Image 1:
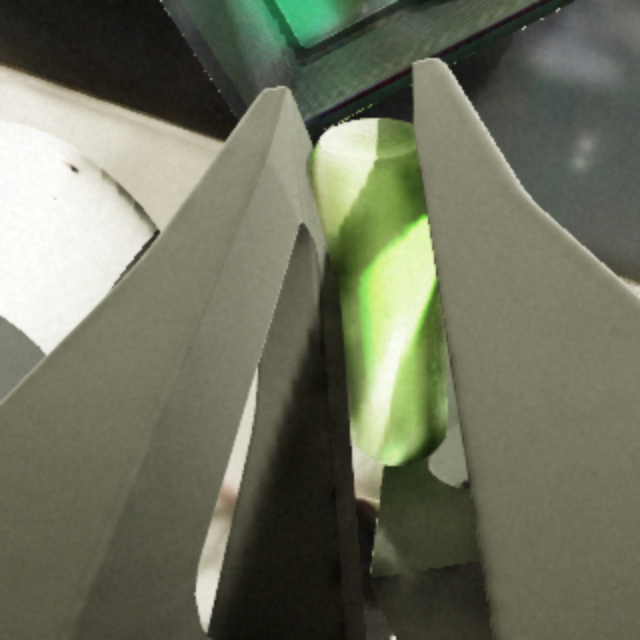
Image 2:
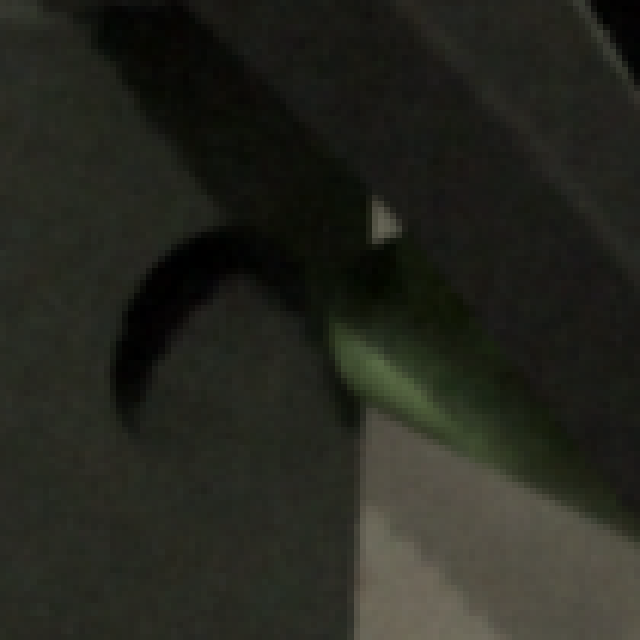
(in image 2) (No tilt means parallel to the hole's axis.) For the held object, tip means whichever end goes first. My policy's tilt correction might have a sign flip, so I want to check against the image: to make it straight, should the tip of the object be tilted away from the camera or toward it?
The tip should be tilted toward the camera.

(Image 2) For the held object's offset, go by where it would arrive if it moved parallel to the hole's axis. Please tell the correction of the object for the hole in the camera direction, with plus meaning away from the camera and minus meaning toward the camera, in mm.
-9.4 mm

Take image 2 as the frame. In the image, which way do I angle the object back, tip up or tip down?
Tip down

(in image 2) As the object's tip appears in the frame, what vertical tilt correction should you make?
Tip tilted down

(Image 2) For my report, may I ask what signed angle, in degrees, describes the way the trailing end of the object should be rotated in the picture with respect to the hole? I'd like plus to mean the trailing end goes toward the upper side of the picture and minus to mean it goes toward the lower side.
+3.8°

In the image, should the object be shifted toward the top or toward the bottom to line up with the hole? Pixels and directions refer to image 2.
Toward the bottom

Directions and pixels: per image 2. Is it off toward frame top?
Yes

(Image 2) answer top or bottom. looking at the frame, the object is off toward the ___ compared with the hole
top
